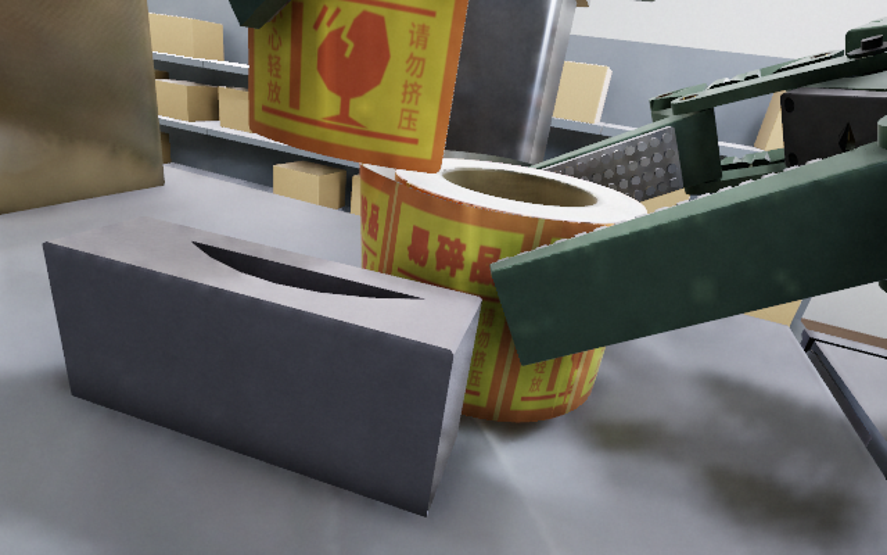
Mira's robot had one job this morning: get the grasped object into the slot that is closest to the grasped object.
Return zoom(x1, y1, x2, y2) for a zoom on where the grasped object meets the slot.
zoom(70, 0, 470, 400)
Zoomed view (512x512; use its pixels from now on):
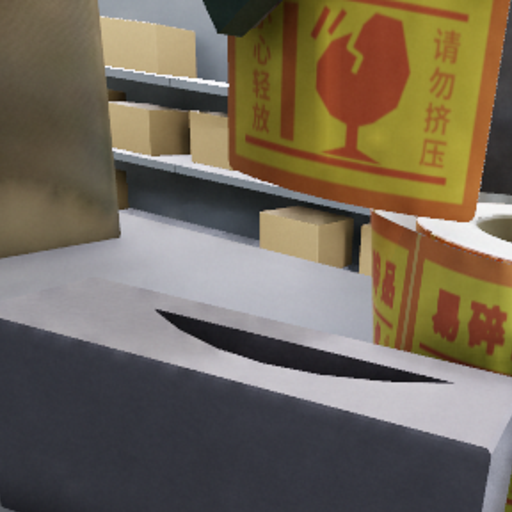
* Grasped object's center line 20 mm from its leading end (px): (345, 81)

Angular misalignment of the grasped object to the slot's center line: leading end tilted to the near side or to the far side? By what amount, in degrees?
3 degrees to the far side

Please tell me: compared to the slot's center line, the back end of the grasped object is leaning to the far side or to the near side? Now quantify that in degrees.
3 degrees to the near side
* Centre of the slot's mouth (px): (280, 353)
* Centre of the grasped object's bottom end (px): (337, 197)
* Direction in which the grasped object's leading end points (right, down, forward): [-0.16, 0.89, 0.42]
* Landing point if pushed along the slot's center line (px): (332, 295)
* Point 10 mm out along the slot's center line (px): (281, 291)
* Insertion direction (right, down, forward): [-0.14, 0.91, 0.38]

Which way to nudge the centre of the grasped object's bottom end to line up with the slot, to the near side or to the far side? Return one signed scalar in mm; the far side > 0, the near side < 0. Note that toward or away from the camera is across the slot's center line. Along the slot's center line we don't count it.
-29.4

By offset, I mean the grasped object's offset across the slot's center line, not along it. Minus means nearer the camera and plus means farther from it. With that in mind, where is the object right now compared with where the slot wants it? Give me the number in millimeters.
+29.4 mm
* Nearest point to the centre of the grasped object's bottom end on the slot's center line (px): (282, 227)
